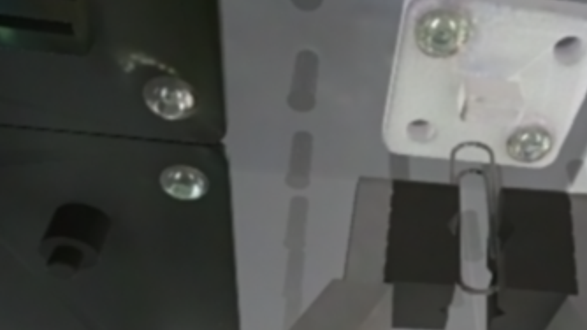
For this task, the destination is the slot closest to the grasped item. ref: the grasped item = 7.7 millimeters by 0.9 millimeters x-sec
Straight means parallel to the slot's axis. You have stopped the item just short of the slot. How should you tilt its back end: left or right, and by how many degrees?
Right, 4°
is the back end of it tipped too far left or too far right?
left
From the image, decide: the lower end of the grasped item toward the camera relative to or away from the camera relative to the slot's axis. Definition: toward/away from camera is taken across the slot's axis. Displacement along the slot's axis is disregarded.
Toward
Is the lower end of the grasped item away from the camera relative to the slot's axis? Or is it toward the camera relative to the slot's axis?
Toward
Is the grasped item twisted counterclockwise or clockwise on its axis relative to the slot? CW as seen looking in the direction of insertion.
Counterclockwise
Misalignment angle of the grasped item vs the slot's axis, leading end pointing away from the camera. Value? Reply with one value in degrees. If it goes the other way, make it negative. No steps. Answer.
8
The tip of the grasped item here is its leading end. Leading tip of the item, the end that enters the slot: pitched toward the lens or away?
Away
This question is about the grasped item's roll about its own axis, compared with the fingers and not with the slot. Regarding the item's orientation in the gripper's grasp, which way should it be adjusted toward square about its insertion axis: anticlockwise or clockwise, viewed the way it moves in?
Clockwise
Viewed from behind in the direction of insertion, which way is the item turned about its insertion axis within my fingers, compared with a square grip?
Anticlockwise
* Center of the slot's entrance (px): (493, 112)
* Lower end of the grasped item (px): (472, 142)
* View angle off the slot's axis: 41°
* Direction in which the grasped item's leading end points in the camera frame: [0.02, -0.64, 0.77]
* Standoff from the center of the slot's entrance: 13 mm
